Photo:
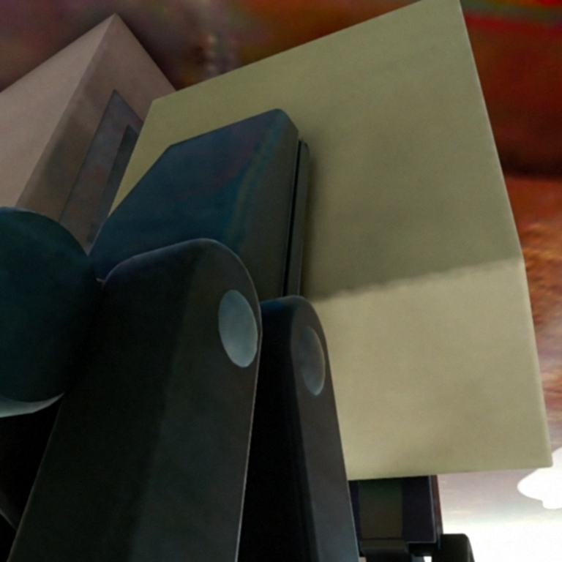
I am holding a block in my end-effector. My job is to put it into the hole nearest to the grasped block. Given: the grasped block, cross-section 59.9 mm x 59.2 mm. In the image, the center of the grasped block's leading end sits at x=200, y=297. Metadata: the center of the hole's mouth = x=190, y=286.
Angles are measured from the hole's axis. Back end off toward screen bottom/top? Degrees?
Toward screen bottom, 10°
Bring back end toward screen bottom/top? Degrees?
Toward screen top, 10°
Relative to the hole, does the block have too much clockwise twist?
No.
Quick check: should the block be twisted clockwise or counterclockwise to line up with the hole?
clockwise
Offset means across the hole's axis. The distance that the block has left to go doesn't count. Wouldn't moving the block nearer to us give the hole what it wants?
No
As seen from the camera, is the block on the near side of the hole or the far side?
near
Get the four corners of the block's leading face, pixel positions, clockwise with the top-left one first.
x=151, y=98, x=272, y=273, x=247, y=487, x=54, y=348
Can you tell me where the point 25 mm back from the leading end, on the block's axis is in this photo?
x=311, y=275
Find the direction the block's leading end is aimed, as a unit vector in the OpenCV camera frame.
[-0.91, 0.19, 0.37]
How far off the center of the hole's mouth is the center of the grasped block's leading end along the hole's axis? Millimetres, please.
9.7 mm
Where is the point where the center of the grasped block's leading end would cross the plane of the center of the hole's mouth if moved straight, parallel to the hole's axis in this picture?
x=164, y=313
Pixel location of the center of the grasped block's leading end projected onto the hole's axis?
x=223, y=271
